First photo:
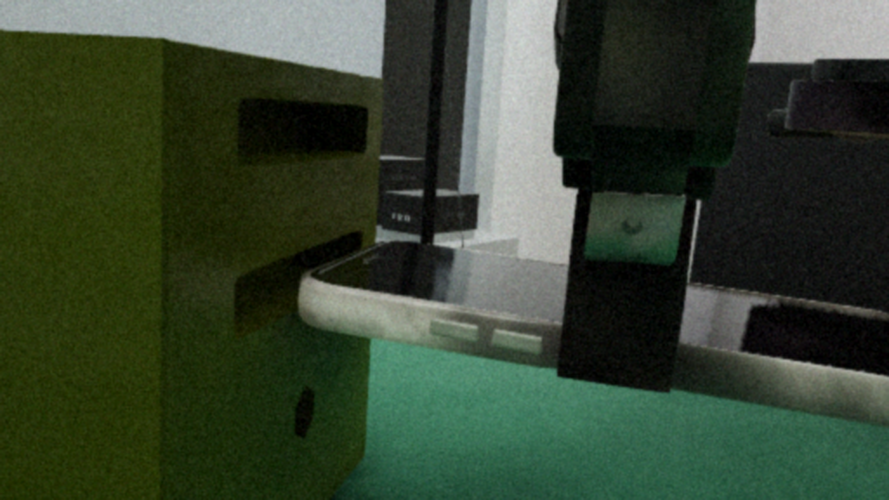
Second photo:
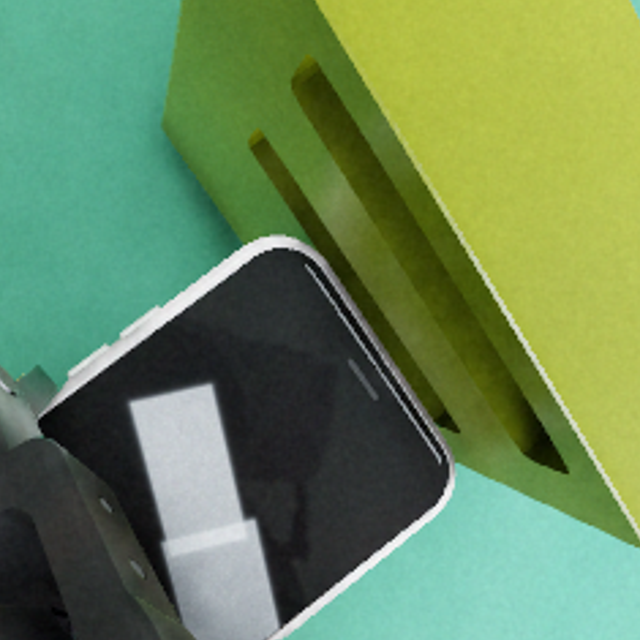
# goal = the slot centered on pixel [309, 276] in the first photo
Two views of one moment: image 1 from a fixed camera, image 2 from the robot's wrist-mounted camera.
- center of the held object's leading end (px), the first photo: (339, 273)
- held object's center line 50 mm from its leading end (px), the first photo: (532, 305)
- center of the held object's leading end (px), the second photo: (384, 354)
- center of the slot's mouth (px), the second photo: (357, 293)
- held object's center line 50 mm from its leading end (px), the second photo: (205, 491)
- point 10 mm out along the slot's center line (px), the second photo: (321, 321)
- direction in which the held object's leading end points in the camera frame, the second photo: [0.79, -0.60, 0.06]
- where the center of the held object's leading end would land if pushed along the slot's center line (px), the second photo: (391, 348)
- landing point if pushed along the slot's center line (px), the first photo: (332, 272)

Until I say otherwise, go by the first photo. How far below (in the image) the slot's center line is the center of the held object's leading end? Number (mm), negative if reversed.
-1

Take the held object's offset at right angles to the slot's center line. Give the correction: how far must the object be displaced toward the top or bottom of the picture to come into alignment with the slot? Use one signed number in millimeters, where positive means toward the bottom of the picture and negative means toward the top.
+1 mm

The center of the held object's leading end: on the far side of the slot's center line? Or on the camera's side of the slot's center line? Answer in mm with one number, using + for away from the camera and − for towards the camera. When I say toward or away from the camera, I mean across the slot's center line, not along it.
15

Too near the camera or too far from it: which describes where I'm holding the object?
Too far from it.

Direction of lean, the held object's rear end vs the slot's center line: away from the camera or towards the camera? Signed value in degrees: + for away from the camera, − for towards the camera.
0
